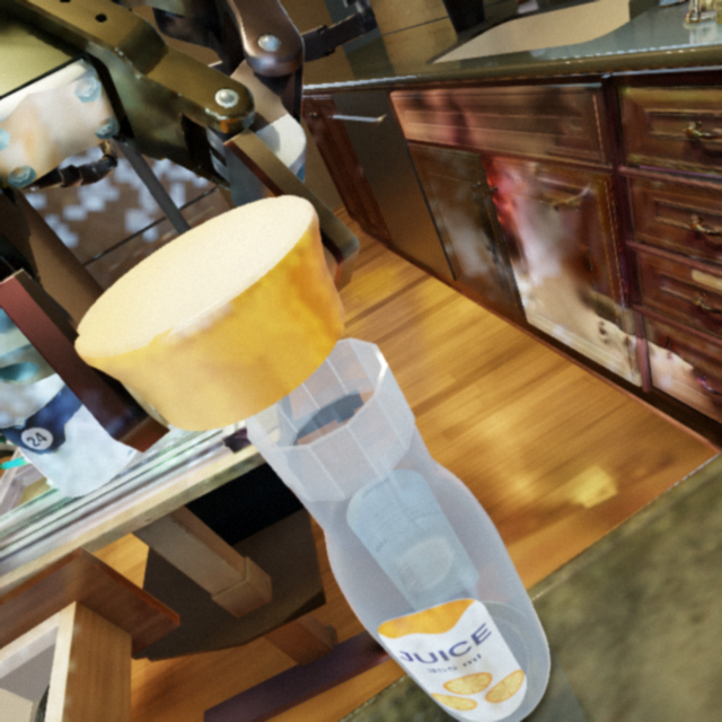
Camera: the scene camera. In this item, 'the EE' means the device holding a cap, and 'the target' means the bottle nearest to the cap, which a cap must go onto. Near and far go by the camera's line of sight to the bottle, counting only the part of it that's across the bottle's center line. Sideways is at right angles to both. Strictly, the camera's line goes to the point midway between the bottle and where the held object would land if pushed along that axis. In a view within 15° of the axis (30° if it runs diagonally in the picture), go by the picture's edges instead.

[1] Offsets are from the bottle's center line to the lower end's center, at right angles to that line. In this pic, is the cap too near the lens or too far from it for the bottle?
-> Too near
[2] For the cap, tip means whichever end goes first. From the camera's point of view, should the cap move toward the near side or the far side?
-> Toward the far side.
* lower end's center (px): (253, 353)
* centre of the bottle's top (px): (313, 389)
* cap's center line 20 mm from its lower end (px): (200, 279)
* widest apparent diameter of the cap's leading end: 210 px
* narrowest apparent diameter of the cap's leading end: 94 px
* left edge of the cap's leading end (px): (164, 412)
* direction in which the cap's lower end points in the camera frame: [0.41, 0.73, 0.55]
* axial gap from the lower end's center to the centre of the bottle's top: 22.1 mm
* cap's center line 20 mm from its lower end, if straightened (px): (200, 279)
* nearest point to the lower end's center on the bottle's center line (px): (270, 324)
